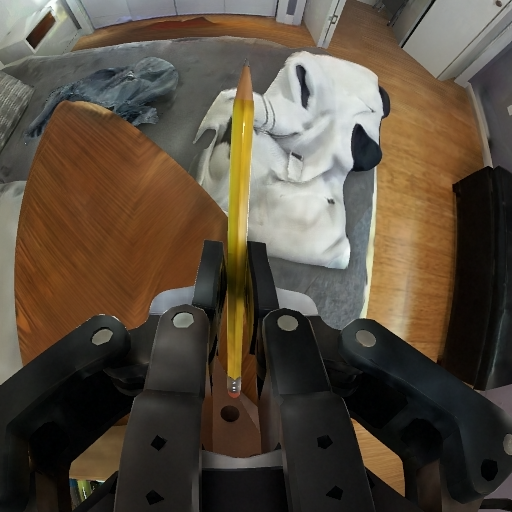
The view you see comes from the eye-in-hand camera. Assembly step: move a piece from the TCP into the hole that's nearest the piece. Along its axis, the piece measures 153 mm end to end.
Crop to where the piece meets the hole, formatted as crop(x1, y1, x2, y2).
crop(190, 340, 300, 450)
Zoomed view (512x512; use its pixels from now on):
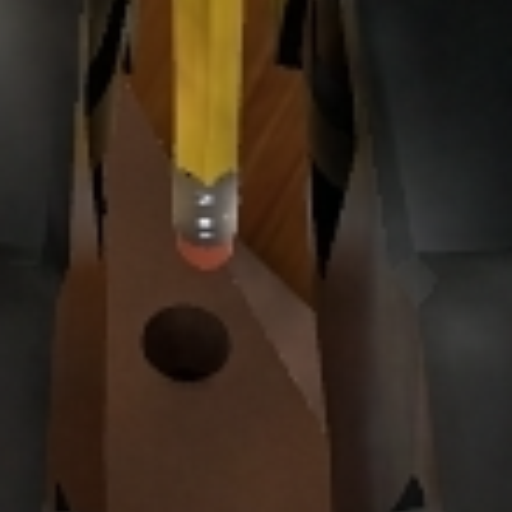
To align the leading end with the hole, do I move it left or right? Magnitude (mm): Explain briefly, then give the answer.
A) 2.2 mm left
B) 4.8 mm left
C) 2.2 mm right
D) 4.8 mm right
Leading end at [204, 248], hole at [186, 342]
Gap along the axis ≈ 33.6 mm
Pushed straight in, it lands at [201, 377]
Its miss has a component of 15.8 px right
Scale that way ≈ 7.13 px/mm
Offset = 15.8 / 7.13 = 2.2 mm
=> A
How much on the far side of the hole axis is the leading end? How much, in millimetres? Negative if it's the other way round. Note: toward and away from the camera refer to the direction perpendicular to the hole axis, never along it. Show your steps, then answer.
Leading end at [204, 248], hole at [186, 342]
Gap along the axis ≈ 33.6 mm
Pushed straight in, it lands at [201, 377]
Its miss has a component of 34.7 px closer to the camera
Scale that way ≈ 5.83 px/mm
Offset = 34.7 / 5.83 = 6.0 mm
=> -6.0
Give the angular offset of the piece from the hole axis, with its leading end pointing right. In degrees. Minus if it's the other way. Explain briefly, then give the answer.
Leading end at [204, 248]
30 mm back along its center line: [207, 88]
If it were straight, that would be at [209, 86]
The difference has a component of 1.9 px left
At about 9.72 px/mm, that's 1.9 / 9.72 = 0.2 mm
Its tail end leans asin(0.2 / 30) = 0° that way
=> 0
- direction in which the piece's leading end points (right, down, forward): [-0.07, 0.90, 0.43]
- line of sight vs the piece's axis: 34 degrees
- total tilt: 1 degree
